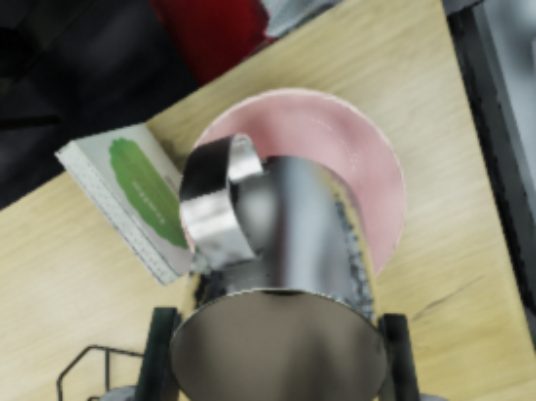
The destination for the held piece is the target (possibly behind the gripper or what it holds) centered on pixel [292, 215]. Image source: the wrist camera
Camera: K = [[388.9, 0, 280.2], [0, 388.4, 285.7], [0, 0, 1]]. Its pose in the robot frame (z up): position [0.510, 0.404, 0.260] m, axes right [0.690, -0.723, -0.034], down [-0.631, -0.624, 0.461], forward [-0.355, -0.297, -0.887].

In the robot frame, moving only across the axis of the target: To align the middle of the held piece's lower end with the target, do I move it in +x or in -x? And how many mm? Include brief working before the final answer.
Move right ≈ 3.9 mm, along [0.66, -0.75, 0.00]
Move away from the camera ≈ 0.4 mm, along [-0.75, -0.66, 0.00]
x: 3.9 × 0.66 + 0.4 × -0.75 = 2.3 mm
So: 2.3 mm +x

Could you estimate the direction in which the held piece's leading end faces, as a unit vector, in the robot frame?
[0.14, 0.14, -0.98]

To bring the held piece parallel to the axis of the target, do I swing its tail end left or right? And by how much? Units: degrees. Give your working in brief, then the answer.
Leading end at (283, 234)
50 mm back along its center line: (281, 302)
If it were straight, that would be at (280, 280)
The difference has a component of 2.1 px right
At about 2.67 px/mm, that's 2.1 / 2.67 = 0.8 mm
Its tail end leans asin(0.8 / 50) = 1° that way, so its leading end points left
So: 1 degree left

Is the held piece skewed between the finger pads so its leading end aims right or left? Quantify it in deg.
0 degrees

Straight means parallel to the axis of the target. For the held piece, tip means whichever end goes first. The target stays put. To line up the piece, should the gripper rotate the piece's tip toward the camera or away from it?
Rotate the tip 11° away from the camera.

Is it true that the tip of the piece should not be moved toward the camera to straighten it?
Yes

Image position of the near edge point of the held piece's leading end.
(287, 154)

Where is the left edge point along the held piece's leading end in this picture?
(203, 230)

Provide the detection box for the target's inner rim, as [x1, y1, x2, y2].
[182, 95, 404, 309]

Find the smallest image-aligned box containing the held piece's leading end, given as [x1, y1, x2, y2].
[203, 154, 364, 295]

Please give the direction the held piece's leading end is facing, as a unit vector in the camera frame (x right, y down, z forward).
[0.03, -0.63, 0.78]

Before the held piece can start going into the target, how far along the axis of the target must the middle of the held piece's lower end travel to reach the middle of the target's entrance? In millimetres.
Hard to tell at this size: probably 15 to 38 mm. A closer look would help.

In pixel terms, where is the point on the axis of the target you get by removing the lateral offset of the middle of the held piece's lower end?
(291, 235)

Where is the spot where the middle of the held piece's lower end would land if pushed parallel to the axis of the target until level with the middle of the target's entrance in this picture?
(285, 214)
